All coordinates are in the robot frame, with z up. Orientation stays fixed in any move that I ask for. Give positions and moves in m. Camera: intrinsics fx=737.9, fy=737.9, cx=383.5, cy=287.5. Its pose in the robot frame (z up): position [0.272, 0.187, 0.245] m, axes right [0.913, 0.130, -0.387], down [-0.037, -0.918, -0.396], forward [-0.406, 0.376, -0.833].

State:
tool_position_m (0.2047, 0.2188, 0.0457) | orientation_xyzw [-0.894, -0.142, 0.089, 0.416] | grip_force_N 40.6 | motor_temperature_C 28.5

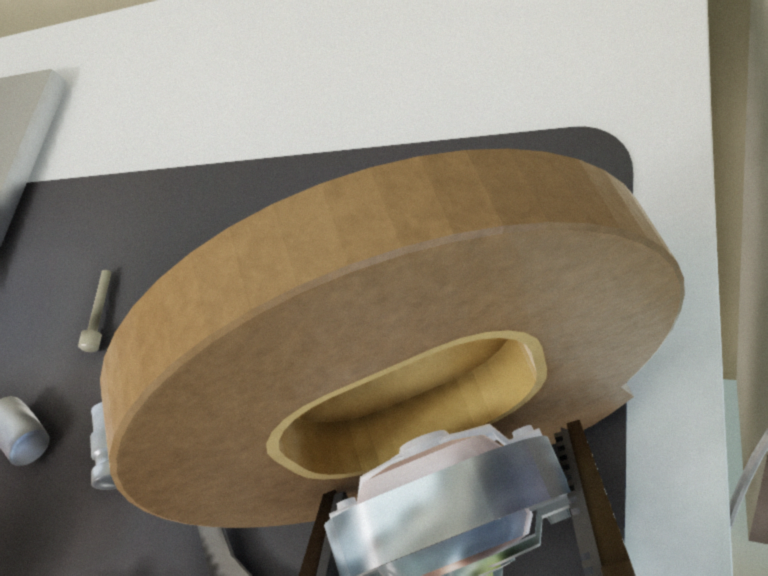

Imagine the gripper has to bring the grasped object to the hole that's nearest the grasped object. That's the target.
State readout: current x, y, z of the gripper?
(0.2047, 0.2188, 0.0457)
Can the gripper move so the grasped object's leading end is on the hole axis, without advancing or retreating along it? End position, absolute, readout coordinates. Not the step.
(0.2081, 0.2205, 0.0608)
